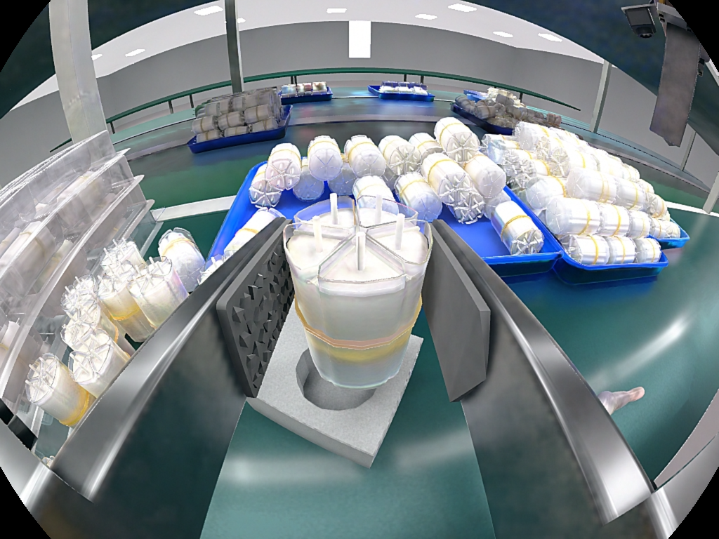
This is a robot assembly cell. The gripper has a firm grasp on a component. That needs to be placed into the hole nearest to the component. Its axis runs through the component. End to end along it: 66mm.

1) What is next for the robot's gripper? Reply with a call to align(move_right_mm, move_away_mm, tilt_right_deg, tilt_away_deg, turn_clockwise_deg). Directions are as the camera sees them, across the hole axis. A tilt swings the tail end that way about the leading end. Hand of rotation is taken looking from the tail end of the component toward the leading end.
align(-9.4, 2.9, 0, -1, 0)
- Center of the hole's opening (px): [337, 371]
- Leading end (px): [357, 350]
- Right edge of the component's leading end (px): [403, 347]
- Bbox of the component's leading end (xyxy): [312, 315, 403, 391]
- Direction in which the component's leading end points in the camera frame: [0.00, 0.74, 0.67]
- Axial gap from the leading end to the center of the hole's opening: 23.4 mm
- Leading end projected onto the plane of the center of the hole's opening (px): [357, 375]
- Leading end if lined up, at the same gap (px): [334, 346]
